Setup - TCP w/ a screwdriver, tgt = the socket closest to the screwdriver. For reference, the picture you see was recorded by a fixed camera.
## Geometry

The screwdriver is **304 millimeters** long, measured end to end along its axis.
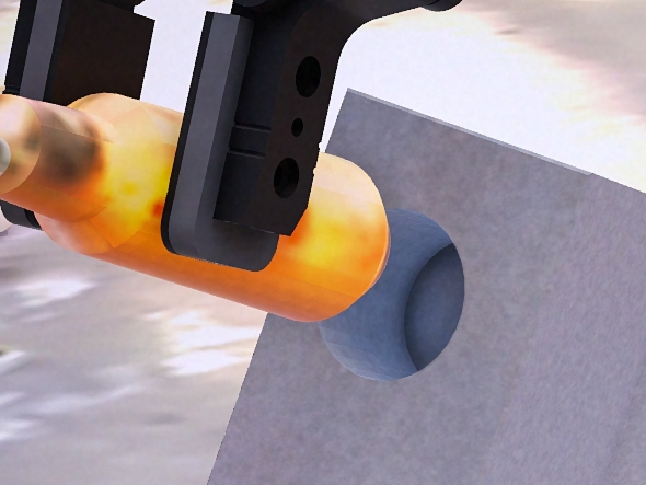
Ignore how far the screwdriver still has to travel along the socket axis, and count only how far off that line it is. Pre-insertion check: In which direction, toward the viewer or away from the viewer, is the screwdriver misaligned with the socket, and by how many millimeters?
Toward the viewer, 3.3 mm
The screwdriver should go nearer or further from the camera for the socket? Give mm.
Further, 3.3 mm.
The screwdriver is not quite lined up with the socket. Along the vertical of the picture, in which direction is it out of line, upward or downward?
Upward
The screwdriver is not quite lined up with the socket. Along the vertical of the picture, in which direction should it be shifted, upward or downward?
Downward
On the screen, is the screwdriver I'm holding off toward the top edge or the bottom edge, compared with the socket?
top
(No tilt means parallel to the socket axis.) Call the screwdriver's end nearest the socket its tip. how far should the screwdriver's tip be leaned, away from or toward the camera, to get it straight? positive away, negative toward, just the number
+4°
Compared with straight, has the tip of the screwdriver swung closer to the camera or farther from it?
closer
